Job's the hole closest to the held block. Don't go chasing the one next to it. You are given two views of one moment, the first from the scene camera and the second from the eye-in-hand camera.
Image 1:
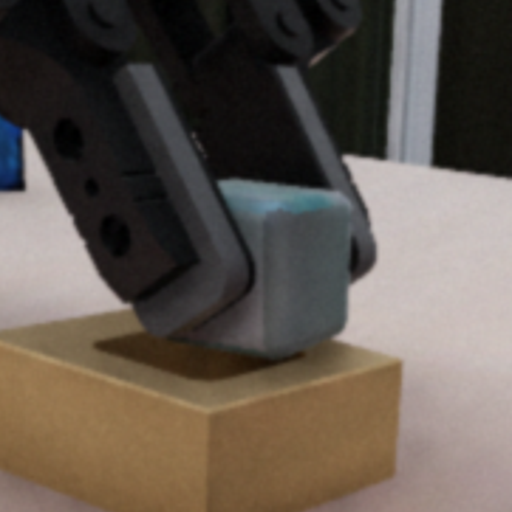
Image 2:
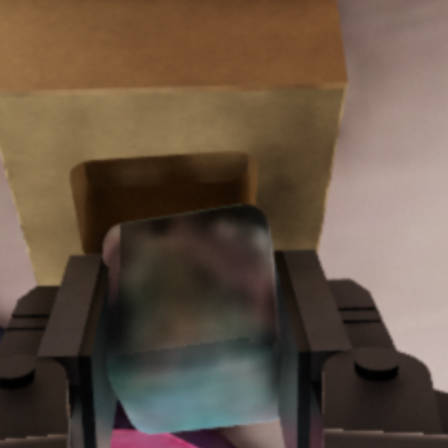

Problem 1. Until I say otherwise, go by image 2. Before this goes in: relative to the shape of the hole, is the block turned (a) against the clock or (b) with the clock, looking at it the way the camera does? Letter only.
a

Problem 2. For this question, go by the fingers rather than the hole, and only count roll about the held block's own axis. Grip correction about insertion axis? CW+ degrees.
+9°

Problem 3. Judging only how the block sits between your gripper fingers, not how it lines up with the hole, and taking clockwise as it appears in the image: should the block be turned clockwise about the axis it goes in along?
Yes

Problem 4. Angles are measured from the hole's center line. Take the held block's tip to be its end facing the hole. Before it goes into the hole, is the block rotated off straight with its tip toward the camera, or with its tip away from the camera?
It's rotated with its tip away from the camera.

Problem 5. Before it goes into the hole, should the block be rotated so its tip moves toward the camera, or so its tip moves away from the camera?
It should be rotated so its tip moves toward the camera.

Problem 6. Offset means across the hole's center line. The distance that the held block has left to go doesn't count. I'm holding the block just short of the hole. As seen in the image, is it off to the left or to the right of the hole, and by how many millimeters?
To the right, 5 mm

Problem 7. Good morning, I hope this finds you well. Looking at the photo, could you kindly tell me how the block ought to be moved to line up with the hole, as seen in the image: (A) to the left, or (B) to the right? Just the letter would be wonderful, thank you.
A

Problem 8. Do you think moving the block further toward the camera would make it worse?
No

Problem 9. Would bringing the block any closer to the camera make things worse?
No

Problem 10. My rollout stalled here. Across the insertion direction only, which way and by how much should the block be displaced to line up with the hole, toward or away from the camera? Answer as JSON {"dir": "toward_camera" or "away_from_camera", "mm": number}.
{"dir": "toward_camera", "mm": 8}
